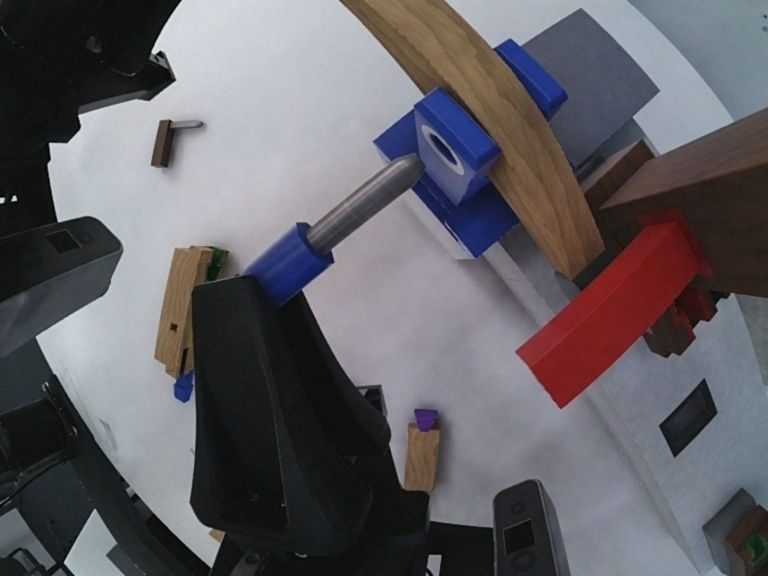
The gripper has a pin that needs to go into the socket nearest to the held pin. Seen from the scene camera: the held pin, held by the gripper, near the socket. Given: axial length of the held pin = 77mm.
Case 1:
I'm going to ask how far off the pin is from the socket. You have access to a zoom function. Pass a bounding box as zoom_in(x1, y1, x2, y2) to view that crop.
zoom_in(310, 80, 490, 260)
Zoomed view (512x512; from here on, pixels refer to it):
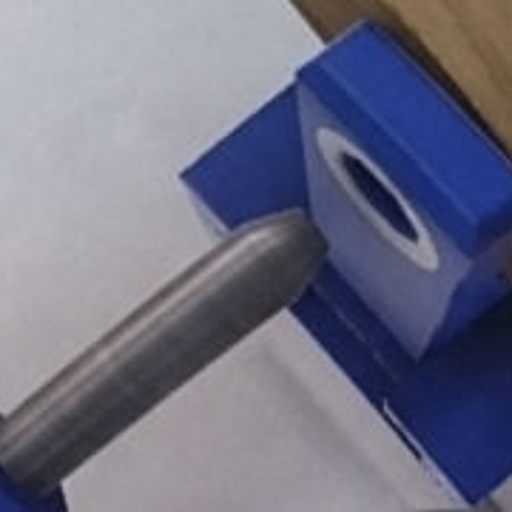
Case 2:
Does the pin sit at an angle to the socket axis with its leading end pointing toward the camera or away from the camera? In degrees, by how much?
toward, 7°
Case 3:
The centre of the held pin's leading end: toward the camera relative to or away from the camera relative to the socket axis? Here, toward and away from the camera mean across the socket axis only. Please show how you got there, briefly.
Leading end at [316, 226], socket at [377, 198]
Gap along the axis ≈ 5.0 mm
Pushed straight in, it lands at [360, 191]
Its miss has a component of 8.5 px away from the camera
Scale that way ≈ 2.43 px/mm
Offset = 8.5 / 2.43 = 3.5 mm
So: away
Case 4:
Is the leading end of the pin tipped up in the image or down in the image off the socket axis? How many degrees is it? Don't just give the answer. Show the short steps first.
Leading end at [316, 226]
30 mm back along its center line: [51, 434]
If it were straight, that would be at [53, 452]
The difference has a component of 15.5 px up in the image
At about 11.15 px/mm, that's 15.5 / 11.15 = 1.4 mm
Its back end leans asin(1.4 / 30) = 3° that way, so its leading end points down in the image
So: down, 3°
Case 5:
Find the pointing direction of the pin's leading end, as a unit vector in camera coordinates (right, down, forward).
[0.78, -0.56, -0.28]
